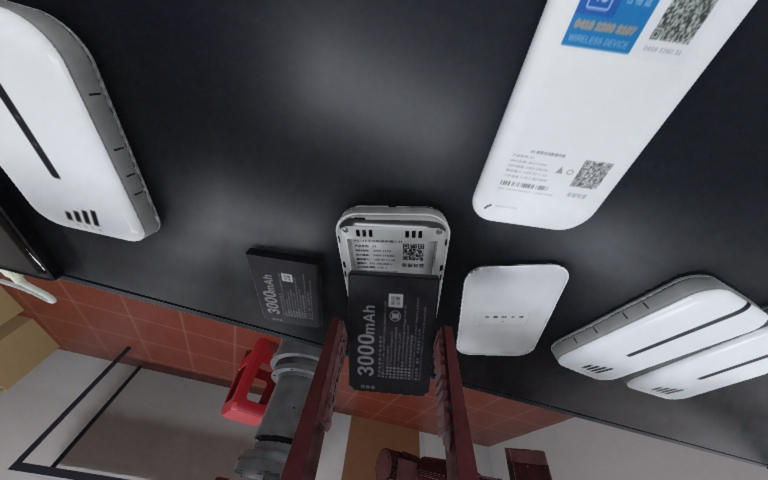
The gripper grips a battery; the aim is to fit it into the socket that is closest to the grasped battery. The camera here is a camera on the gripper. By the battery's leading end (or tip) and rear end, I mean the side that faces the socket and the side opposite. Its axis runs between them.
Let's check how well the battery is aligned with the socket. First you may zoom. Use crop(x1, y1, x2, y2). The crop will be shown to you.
crop(290, 200, 530, 440)
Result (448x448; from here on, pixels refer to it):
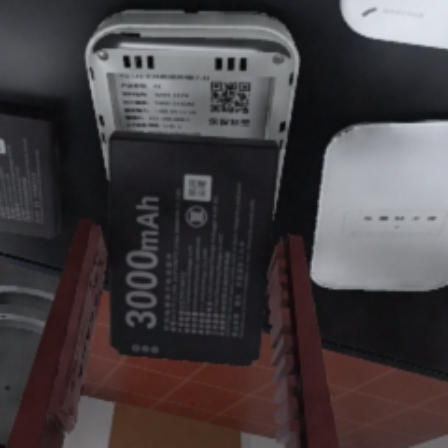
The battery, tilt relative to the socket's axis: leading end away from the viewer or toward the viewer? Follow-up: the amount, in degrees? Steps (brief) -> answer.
If it were straight, the battery would be seen about 59° from end-on
It's seen about 35° from end-on
Its rear end leans 59 - 35 = 24° toward the viewer, so its leading end points away from the viewer
Answer: 24° away
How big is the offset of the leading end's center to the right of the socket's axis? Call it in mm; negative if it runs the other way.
1.1
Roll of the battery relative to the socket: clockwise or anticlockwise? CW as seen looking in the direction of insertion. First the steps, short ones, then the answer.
Across its leading end, its midline runs from x=112, y=240 to x=266, y=252
Matched to the socket, that would run from x=112, y=243 to x=267, y=249
So it's rolled about 2° clockwise
Answer: Clockwise
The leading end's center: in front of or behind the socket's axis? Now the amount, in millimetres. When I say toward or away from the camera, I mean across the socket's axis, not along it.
11.1 mm behind
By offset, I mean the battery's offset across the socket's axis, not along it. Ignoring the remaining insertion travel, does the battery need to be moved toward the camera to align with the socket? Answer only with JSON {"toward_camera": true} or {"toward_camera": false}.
{"toward_camera": true}
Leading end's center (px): x=188, y=246
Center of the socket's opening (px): x=191, y=163
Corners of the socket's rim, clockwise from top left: x=104, y=71, x=277, y=75, x=256, y=233, x=129, y=226
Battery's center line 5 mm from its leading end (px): x=188, y=256
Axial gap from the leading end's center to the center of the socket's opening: 24.0 mm
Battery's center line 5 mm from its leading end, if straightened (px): x=187, y=261
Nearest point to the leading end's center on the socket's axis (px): x=186, y=225
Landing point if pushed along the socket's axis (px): x=192, y=185
